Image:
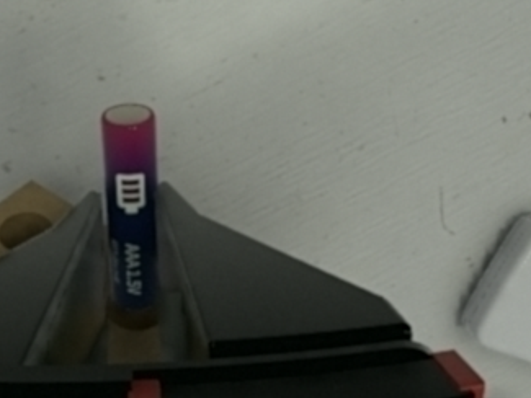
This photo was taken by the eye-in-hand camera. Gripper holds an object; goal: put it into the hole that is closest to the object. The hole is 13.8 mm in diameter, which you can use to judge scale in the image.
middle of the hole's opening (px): (137, 305)
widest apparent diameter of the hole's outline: 63 px
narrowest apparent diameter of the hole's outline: 49 px
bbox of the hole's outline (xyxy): [105, 281, 168, 330]
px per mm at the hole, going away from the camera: 3.6
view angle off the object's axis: 48.7 degrees
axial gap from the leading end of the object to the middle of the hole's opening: 4.1 mm
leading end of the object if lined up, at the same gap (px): (136, 293)
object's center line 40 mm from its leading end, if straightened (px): (132, 157)
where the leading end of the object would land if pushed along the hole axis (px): (136, 311)
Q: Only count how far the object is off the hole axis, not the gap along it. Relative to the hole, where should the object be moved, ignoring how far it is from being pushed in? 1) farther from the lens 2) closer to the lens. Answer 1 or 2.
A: 1
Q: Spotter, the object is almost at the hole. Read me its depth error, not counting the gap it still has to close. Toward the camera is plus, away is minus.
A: +1.7 mm
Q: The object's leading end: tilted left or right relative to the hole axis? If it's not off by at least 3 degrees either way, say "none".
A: none
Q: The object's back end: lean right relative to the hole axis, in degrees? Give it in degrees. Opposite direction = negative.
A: -0.7
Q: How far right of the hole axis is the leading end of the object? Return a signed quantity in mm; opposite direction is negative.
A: -0.1
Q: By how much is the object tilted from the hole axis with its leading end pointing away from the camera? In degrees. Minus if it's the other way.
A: -10.3
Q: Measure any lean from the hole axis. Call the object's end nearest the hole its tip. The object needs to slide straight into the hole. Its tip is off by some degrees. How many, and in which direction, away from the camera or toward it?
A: 10.3 degrees, toward the camera.
